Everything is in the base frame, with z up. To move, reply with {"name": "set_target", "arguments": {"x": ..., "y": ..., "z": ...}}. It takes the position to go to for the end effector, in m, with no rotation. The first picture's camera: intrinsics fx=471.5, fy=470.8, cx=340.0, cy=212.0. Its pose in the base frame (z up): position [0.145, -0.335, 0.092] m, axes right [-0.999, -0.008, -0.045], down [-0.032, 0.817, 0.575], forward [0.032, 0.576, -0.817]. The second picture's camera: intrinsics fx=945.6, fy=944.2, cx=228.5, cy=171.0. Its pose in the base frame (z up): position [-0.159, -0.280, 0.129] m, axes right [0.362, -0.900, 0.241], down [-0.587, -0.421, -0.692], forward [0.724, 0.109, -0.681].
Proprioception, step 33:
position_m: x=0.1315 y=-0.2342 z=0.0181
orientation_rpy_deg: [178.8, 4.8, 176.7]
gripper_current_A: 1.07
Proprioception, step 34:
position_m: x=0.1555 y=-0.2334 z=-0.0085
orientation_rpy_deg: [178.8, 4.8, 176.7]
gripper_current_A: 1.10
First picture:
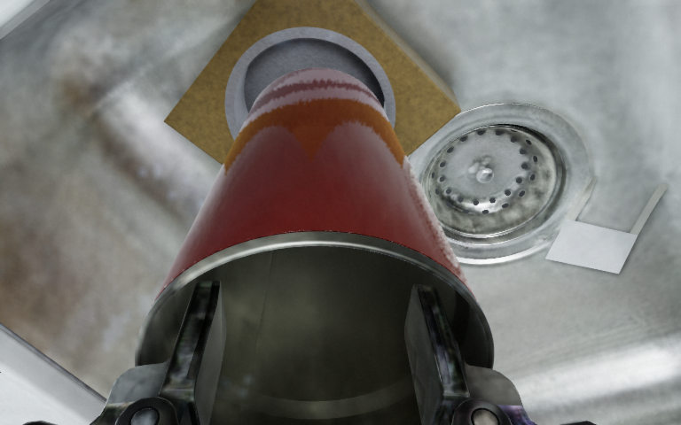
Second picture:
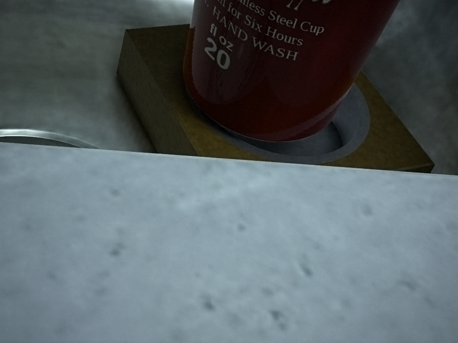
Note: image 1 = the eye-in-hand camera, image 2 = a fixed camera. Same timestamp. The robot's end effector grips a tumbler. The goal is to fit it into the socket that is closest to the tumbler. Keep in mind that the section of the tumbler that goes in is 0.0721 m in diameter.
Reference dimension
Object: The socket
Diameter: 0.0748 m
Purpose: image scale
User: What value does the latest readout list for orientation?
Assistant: [178.8, 4.8, 176.7]
